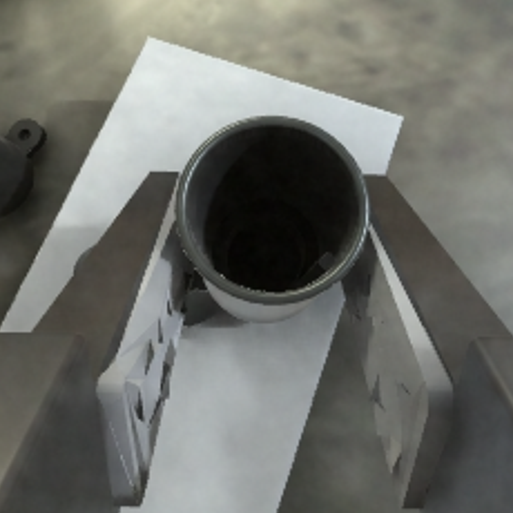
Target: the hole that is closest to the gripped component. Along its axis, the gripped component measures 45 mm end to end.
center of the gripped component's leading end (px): (263, 261)
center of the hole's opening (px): (179, 263)
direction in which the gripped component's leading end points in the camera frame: [-0.03, 0.29, 0.96]
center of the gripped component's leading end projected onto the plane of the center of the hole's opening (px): (264, 264)
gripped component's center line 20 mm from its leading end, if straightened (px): (258, 245)
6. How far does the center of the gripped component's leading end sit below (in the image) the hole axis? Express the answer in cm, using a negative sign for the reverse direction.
+0.03
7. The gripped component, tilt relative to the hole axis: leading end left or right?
left
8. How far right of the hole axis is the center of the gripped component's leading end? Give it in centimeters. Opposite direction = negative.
+1.78
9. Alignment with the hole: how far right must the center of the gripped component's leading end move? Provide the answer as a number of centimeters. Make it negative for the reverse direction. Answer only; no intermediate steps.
-1.78
